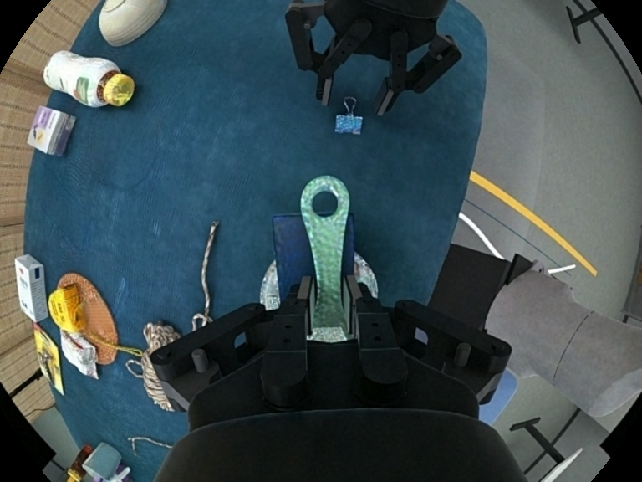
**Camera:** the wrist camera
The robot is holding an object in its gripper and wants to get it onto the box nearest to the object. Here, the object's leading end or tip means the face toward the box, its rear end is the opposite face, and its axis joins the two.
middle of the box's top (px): [318, 325]
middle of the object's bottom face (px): [328, 302]
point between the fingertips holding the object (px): [329, 294]
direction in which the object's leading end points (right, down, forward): [-0.04, -0.13, 0.99]
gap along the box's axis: 4.1 mm
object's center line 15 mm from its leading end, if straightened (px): [331, 311]
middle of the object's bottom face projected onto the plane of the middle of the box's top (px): [327, 299]
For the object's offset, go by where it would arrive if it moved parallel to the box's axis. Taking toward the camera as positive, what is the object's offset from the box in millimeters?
18.4 mm
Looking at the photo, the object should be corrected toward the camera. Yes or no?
No
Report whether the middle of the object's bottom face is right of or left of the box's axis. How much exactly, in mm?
right, 9.6 mm
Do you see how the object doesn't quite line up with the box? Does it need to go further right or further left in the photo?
It needs to go further left.
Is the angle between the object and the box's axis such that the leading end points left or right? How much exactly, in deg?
right, 1 deg
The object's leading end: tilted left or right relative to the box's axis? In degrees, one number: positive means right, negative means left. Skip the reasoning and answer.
1
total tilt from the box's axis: 2 deg
